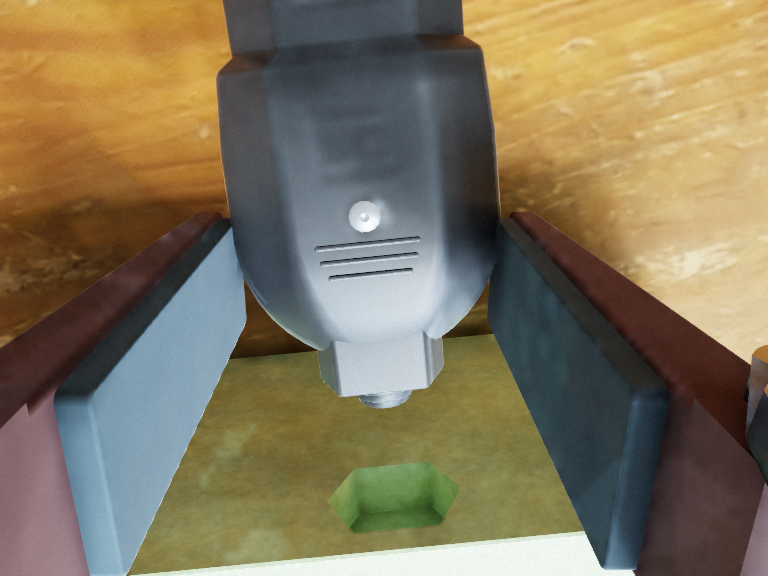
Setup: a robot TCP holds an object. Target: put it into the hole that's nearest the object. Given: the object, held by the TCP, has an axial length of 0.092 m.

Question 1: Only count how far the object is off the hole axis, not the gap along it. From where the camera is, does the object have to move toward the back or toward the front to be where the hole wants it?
back
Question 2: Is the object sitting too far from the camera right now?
No
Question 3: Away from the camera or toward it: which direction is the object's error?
Toward the camera.
